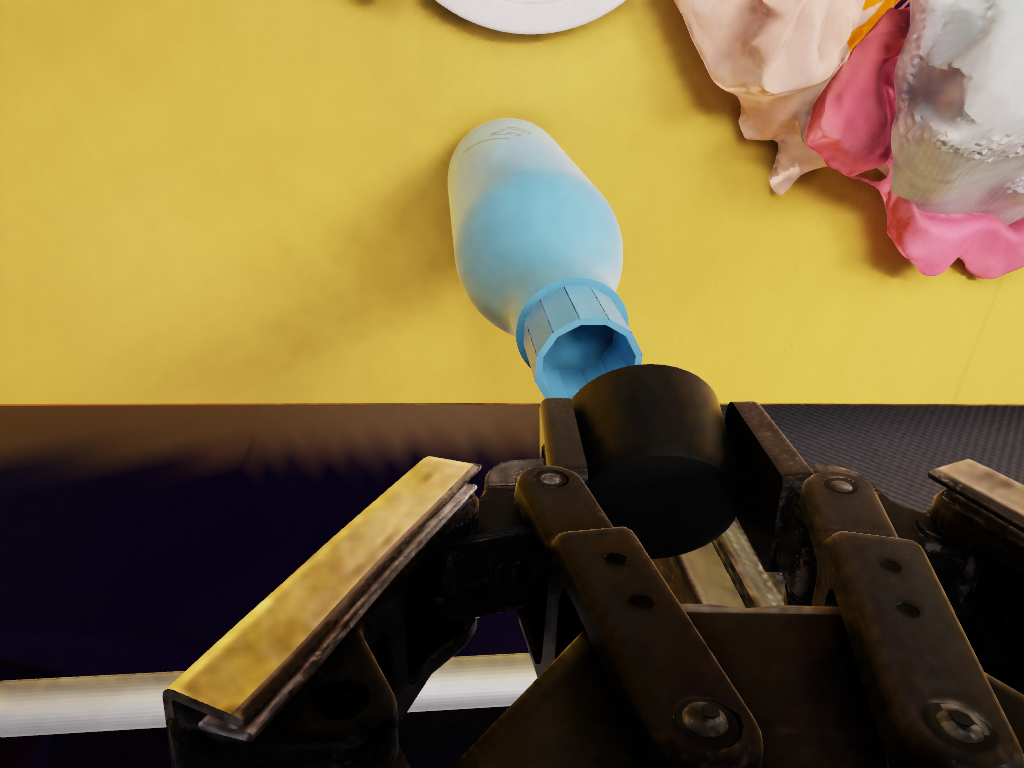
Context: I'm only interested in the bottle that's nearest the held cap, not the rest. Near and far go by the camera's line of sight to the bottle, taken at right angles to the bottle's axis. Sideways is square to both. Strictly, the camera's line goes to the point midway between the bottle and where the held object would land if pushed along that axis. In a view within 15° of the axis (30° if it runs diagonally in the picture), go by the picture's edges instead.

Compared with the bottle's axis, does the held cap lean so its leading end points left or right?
right
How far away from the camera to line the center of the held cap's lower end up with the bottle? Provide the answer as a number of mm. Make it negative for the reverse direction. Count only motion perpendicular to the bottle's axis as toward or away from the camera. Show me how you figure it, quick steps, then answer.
Leading end at (640,422), bottle at (588,368)
Gap along the axis ≈ 38.9 mm
Pushed straight on, it lands at (604,351)
Its miss has a component of 8.8 px toward the camera
Scale that way ≈ 3.01 px/mm
Offset = 8.8 / 3.01 = 2.9 mm
So: 2.9
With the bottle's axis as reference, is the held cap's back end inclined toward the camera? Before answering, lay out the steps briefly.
If it were straight, the held cap would be seen about 36° from end-on
It's seen about 46° from end-on
Its back end leans 46 - 36 = 10° away from the camera, so its leading end points toward the camera
So: no
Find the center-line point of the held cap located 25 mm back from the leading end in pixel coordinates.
(654,505)
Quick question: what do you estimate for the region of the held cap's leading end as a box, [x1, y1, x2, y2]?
[562, 364, 720, 472]
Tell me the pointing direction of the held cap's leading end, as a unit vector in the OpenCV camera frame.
[0.01, -0.68, 0.73]
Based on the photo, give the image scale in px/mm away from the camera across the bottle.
3.0
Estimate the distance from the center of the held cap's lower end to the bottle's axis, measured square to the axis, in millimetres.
6.7 mm
